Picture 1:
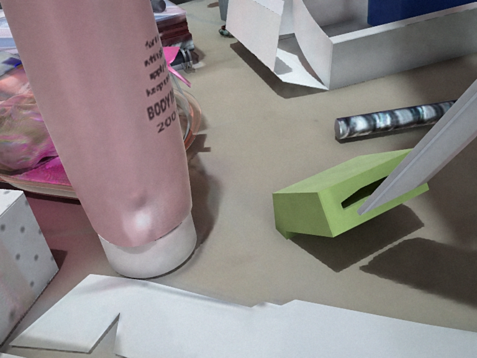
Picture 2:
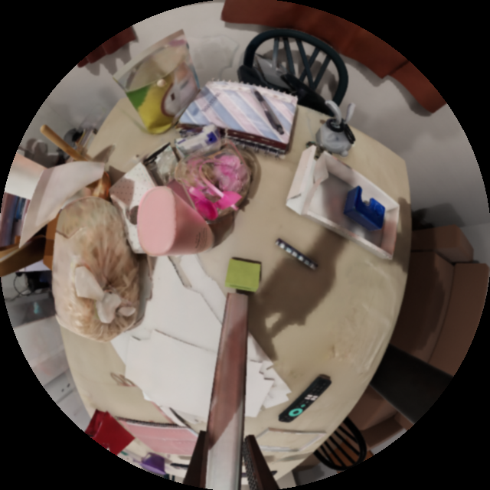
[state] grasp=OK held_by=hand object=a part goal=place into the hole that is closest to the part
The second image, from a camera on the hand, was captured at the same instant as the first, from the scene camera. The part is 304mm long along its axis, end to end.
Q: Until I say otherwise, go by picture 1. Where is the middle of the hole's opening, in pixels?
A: [376, 187]
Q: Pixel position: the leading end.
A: [391, 195]
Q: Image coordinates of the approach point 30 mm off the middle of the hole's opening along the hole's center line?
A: [435, 185]
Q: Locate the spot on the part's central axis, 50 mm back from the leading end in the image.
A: [474, 111]
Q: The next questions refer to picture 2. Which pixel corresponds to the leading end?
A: [238, 294]
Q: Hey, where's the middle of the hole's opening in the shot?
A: [241, 287]
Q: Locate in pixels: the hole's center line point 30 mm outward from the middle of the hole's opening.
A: [238, 307]
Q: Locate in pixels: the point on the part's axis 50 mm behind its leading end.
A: [235, 322]
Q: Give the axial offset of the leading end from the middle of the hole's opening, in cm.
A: 1.05 cm
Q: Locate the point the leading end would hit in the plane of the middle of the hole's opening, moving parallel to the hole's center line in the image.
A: [239, 287]
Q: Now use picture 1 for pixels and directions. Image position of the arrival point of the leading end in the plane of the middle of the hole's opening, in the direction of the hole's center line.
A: [372, 195]
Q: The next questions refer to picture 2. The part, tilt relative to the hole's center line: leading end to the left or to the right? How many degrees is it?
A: Left, 2°
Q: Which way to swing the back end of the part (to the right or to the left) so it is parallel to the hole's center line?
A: Left
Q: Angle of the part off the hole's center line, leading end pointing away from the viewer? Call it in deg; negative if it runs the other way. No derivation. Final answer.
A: 27
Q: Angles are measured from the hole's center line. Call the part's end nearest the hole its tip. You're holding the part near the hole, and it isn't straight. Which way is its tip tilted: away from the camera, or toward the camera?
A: away
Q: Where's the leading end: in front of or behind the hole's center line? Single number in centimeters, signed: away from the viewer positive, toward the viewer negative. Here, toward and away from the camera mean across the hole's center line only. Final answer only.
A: 0.18
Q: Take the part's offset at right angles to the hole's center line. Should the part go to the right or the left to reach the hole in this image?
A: The right
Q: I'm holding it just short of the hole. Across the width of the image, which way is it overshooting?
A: To the left.
